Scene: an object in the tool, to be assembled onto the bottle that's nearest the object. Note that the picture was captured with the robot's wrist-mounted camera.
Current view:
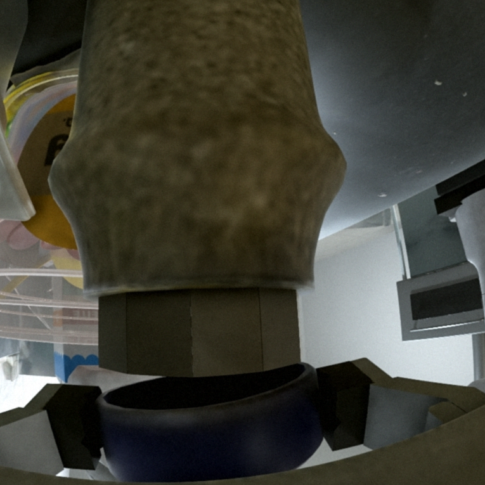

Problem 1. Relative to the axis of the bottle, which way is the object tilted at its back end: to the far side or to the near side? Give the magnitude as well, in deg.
far side, 0.8°
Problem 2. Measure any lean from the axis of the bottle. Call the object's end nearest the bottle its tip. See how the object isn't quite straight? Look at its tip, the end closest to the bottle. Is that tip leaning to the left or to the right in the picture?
Left
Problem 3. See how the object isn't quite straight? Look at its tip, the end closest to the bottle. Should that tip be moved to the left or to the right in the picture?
Right
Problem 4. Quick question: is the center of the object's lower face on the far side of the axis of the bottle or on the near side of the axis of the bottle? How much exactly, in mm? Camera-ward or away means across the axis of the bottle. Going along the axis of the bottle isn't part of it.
Unclear from this view: probably between 6 mm to the near side and 6 mm to the far side. A closer look or another angle would help.
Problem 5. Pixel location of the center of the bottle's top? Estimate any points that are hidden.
(201,363)
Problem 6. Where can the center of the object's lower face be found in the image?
(204,383)
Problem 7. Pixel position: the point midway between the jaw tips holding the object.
(208,402)
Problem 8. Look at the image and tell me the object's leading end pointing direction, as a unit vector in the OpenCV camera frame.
[-0.15, -0.94, 0.31]
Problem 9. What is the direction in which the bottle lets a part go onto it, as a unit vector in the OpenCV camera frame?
[-0.04, -0.94, 0.33]
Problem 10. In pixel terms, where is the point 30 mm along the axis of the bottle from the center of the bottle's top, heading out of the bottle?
(206,472)
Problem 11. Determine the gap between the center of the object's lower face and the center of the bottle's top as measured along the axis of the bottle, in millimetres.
6 mm
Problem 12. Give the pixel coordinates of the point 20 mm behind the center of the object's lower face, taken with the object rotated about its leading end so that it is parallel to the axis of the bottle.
(207,453)
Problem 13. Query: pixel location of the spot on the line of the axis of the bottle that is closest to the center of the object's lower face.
(202,385)
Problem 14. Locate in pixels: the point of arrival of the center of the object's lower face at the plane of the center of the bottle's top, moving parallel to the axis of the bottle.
(203,362)
